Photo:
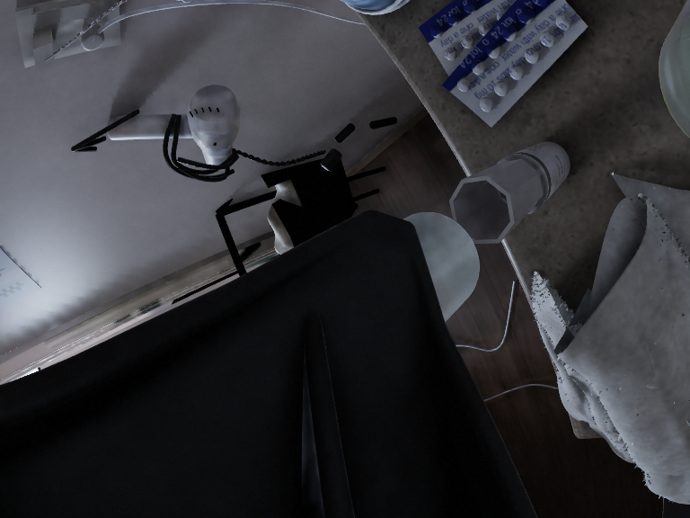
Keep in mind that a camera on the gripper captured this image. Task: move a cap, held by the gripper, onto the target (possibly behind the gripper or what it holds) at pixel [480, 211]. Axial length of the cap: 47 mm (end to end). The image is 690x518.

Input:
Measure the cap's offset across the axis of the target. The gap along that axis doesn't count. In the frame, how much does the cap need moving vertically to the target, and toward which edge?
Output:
10 mm, toward the top edge

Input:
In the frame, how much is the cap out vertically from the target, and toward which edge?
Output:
10 mm, toward the bottom edge

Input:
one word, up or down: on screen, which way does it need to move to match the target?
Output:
up

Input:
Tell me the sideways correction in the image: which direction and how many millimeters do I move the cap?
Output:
Right, 3 mm

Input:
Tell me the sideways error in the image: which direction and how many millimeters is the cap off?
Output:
Left, 3 mm
